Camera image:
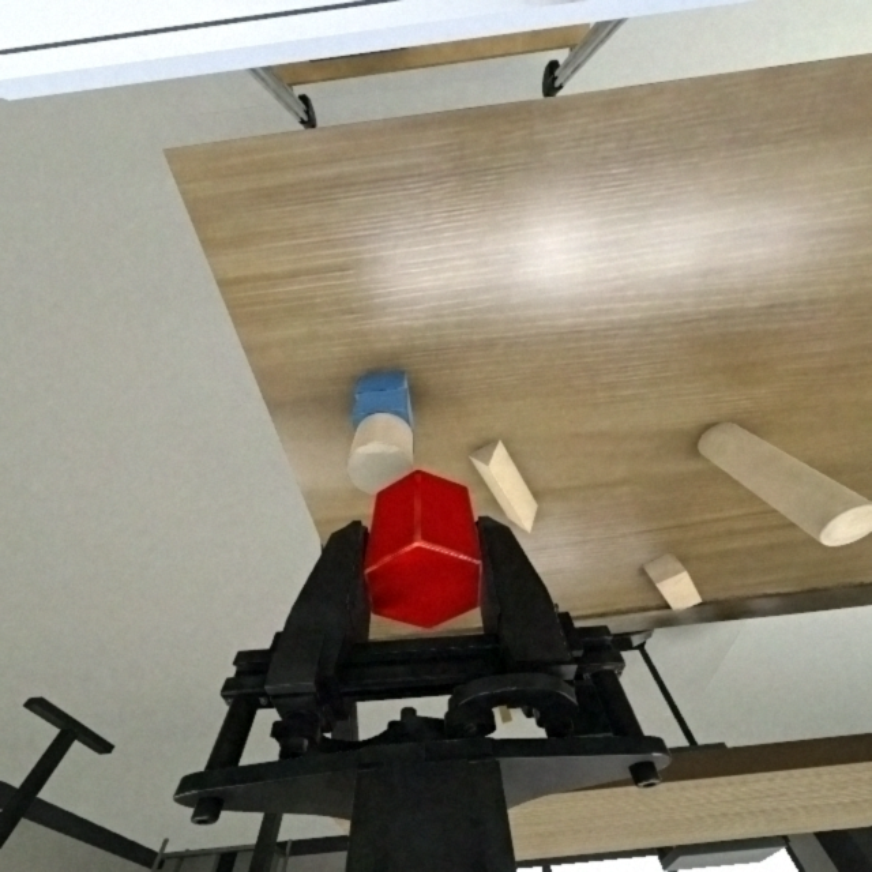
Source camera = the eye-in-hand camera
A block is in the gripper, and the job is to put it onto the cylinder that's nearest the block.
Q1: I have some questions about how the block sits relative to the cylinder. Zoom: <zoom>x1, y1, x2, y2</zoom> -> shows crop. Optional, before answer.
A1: <zoom>290, 370, 570, 650</zoom>
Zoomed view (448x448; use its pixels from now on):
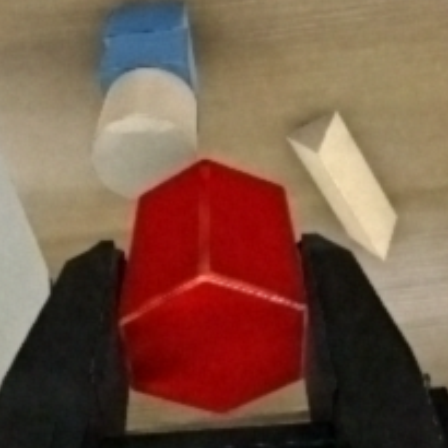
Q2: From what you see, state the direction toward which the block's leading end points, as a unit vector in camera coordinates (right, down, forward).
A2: [-0.04, -0.46, 0.89]
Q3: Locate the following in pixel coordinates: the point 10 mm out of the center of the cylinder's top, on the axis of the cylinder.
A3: [139, 182]
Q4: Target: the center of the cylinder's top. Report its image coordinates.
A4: [143, 160]
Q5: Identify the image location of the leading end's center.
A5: [213, 222]
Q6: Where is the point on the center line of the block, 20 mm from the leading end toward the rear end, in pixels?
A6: [213, 278]
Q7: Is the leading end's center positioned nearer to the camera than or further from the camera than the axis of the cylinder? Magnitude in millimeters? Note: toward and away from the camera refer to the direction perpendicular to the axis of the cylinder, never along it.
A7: Further, 9.1 mm
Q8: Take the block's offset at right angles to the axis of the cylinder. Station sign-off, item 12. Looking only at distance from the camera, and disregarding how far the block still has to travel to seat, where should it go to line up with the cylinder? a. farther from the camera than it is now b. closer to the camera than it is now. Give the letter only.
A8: b
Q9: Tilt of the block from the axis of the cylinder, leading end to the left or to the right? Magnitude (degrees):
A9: Right, 1°
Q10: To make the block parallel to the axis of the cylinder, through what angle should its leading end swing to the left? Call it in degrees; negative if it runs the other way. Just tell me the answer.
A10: 1
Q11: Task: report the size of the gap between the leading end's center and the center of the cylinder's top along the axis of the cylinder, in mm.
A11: 13.8 mm
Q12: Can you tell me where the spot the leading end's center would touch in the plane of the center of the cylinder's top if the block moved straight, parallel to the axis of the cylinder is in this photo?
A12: [212, 190]
